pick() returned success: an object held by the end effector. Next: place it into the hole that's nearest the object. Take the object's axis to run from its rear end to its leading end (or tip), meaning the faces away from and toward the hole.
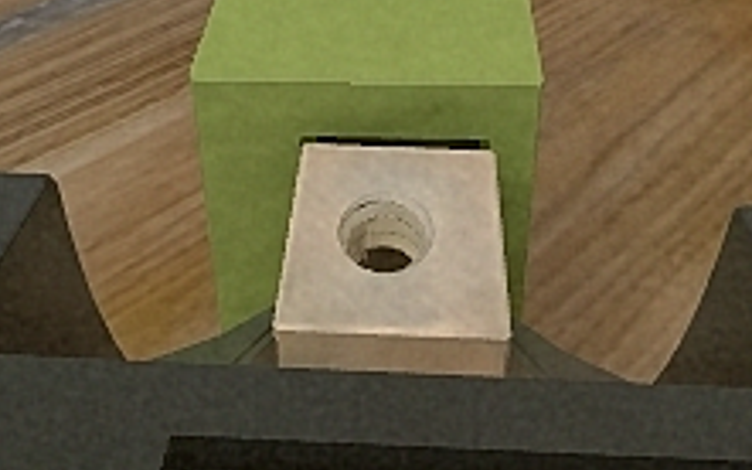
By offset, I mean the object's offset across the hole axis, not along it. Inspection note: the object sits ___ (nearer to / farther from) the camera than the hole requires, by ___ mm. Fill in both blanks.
Nearer to, 5.6 mm
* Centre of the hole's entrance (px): [395, 273]
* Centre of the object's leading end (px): [394, 280]
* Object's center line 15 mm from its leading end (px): [391, 369]
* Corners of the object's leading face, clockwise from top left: [303, 140], [494, 148], [470, 397], [309, 391]
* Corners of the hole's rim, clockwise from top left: [299, 135], [491, 139], [477, 390], [314, 386]
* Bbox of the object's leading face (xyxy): [303, 140, 494, 397]
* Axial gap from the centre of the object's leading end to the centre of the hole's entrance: 5.7 mm
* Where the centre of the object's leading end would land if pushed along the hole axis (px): [395, 251]
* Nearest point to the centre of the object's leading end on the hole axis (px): [394, 303]
